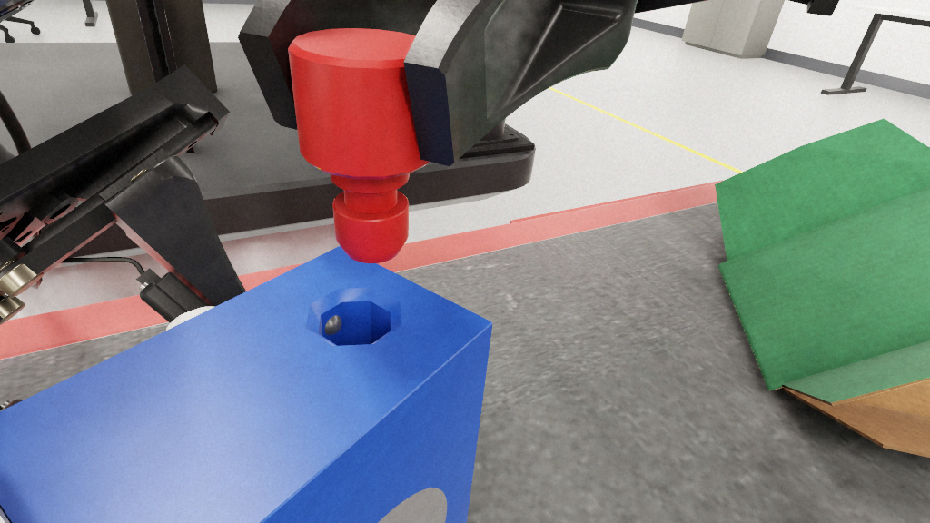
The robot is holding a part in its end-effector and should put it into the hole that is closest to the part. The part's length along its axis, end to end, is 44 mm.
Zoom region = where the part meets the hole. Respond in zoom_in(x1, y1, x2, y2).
zoom_in(160, 0, 580, 420)
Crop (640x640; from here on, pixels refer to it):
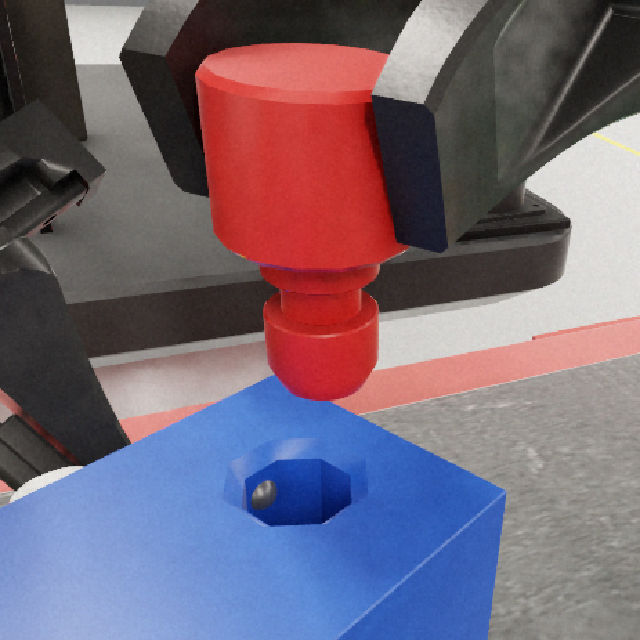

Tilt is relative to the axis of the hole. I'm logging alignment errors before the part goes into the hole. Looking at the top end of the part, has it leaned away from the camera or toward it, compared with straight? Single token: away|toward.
toward

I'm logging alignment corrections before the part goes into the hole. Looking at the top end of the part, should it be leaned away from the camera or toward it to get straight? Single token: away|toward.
away

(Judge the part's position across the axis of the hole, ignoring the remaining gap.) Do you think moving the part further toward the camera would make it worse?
No

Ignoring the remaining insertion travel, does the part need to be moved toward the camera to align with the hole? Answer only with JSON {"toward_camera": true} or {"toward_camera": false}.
{"toward_camera": true}

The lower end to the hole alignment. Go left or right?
Left

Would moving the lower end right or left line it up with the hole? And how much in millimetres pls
4.6 mm left

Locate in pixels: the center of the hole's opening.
(296, 479)

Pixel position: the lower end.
(324, 378)

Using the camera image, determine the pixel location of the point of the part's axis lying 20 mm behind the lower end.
(319, 254)

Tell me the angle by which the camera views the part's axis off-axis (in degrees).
56

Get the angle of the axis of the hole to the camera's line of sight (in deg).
51

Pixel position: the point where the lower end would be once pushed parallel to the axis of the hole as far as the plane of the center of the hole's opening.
(325, 472)

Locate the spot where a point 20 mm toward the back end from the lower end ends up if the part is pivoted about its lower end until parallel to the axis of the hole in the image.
(321, 252)
